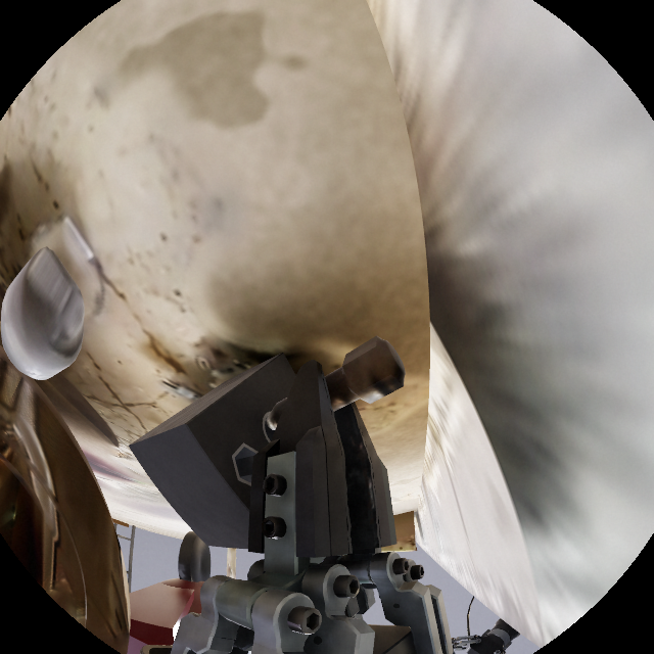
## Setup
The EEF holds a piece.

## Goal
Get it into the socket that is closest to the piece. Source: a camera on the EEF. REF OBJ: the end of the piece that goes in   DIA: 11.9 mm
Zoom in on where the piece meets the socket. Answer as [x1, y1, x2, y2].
[240, 340, 430, 530]
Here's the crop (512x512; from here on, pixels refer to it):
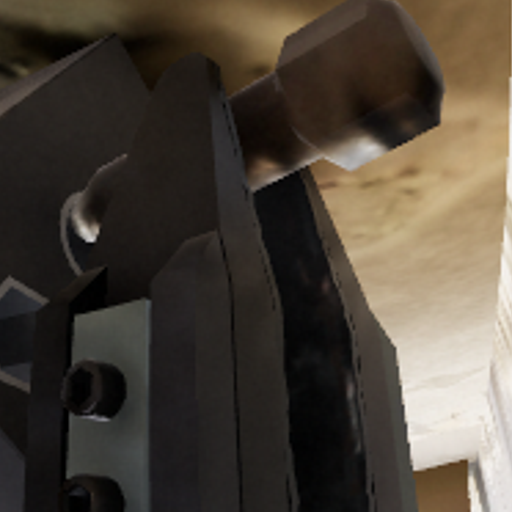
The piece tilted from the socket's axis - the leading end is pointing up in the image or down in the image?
Down
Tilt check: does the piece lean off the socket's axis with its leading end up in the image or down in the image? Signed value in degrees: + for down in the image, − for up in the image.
5
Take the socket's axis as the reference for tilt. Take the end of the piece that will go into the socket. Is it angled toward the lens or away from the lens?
Away from the lens
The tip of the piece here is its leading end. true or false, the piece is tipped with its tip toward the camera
false
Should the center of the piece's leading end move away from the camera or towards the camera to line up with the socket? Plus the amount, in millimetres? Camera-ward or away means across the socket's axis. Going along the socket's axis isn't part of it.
Away, 5.6 mm
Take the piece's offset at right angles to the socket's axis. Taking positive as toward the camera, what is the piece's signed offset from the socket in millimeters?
+5.6 mm
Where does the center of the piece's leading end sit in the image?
(83, 224)
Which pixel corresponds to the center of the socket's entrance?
(96, 242)
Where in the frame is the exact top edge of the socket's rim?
(80, 200)
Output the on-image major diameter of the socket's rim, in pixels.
90 px
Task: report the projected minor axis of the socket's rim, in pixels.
51 px
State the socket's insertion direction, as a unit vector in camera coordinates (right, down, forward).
[-0.86, 0.44, 0.28]
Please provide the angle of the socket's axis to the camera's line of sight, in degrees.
55°
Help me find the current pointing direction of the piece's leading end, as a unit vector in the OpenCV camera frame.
[-0.79, 0.52, 0.33]
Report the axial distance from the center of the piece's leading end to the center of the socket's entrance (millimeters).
2.9 mm
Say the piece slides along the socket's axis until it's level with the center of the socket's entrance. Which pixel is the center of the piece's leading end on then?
(68, 229)
